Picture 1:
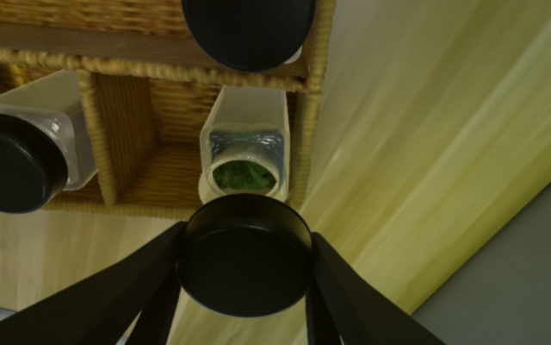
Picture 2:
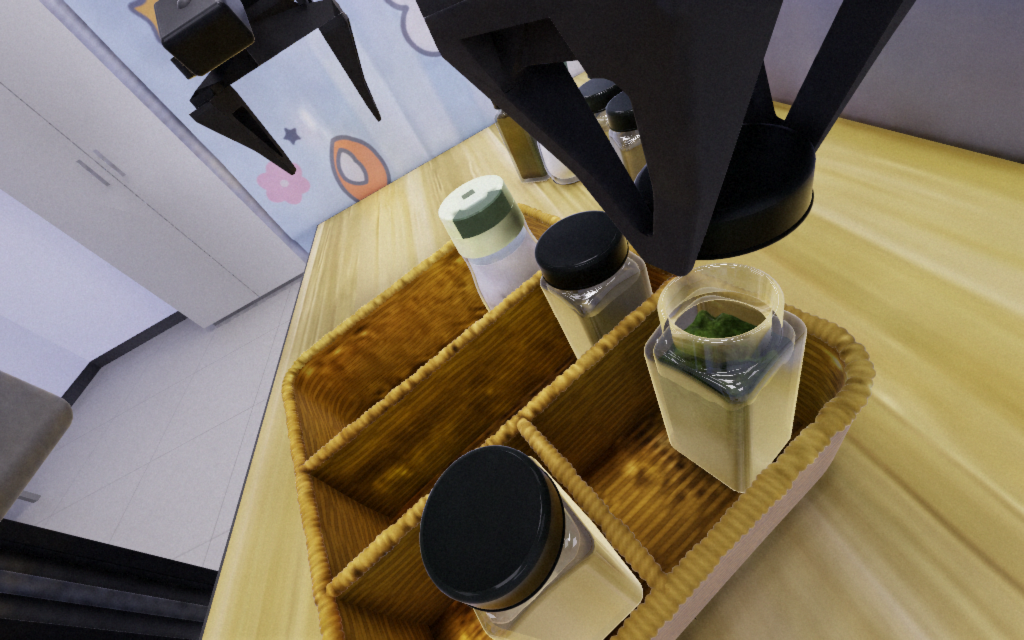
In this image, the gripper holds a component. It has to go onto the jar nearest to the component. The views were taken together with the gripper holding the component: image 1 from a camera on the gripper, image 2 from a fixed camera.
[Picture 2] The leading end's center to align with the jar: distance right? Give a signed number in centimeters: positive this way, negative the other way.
-0.23
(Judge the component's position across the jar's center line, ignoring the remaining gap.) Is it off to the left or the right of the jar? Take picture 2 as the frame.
right
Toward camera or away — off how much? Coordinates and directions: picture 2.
5.0 mm away from the camera.
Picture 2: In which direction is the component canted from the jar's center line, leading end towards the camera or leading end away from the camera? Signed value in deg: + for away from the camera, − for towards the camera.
0.0
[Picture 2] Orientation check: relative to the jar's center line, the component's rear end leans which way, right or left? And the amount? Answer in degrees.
left, 0.2°
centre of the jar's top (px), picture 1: [241, 193]
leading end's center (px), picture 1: [248, 245]
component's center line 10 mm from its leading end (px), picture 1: [245, 268]
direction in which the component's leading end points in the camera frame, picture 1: [0.01, -0.51, 0.86]
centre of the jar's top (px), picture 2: [716, 299]
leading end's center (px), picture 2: [717, 208]
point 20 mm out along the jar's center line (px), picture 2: [712, 254]
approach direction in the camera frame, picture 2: [0.40, 0.64, 0.65]
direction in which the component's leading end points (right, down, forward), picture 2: [0.40, 0.64, 0.65]
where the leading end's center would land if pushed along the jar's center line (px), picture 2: [722, 287]
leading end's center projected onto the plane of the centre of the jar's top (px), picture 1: [254, 191]
